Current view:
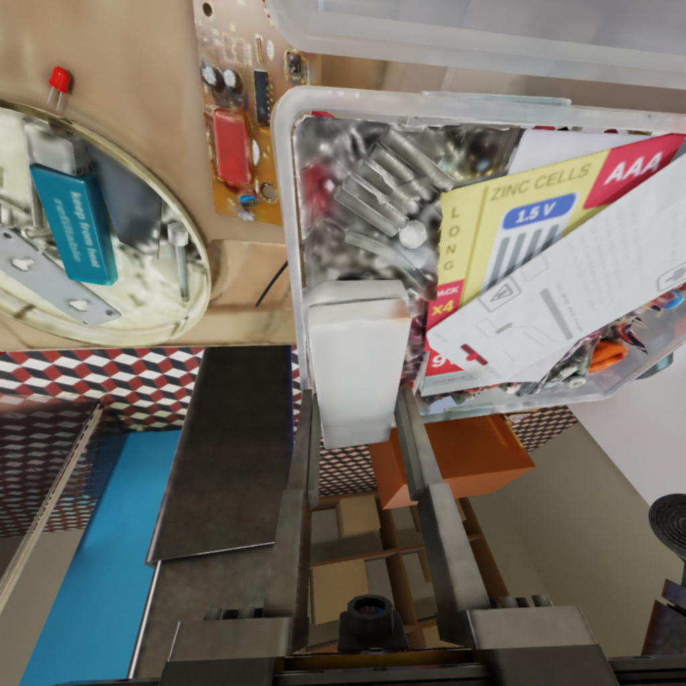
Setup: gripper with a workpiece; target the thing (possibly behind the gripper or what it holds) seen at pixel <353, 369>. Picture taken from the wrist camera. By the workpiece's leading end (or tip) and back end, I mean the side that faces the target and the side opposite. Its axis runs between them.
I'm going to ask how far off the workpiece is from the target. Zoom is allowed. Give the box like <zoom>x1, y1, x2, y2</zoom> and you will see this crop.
<zoom>260, 230, 510, 480</zoom>
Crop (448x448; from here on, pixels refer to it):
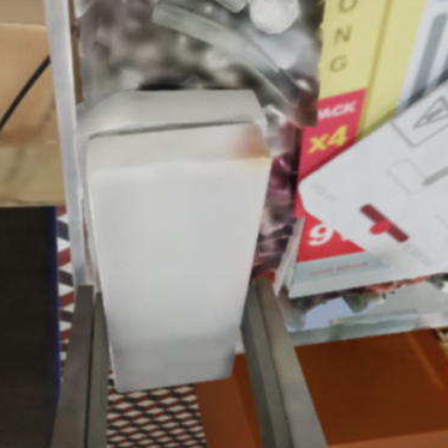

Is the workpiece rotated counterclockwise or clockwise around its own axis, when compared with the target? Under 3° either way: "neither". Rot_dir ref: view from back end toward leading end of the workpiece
neither

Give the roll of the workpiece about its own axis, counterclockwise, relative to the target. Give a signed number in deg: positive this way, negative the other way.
+1

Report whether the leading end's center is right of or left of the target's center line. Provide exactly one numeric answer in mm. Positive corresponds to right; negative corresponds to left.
0.0

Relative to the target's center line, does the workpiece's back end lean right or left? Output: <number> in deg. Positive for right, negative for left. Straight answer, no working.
-1

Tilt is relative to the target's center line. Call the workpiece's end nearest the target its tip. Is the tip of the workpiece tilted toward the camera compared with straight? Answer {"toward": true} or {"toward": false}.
{"toward": false}

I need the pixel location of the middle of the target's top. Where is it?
x=167, y=249

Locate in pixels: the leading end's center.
x=172, y=268

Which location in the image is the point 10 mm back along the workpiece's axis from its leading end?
x=179, y=299

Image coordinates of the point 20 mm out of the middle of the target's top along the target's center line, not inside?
x=182, y=314

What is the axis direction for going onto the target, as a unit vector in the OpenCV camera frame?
[-0.15, -0.71, 0.68]

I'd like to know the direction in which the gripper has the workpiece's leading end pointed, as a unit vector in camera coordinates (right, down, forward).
[-0.13, -0.66, 0.74]

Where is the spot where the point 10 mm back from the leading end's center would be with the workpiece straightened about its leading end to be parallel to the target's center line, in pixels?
x=179, y=301

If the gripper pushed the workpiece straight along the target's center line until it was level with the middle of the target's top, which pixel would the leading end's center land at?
x=167, y=249

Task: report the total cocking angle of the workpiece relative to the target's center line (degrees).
4°
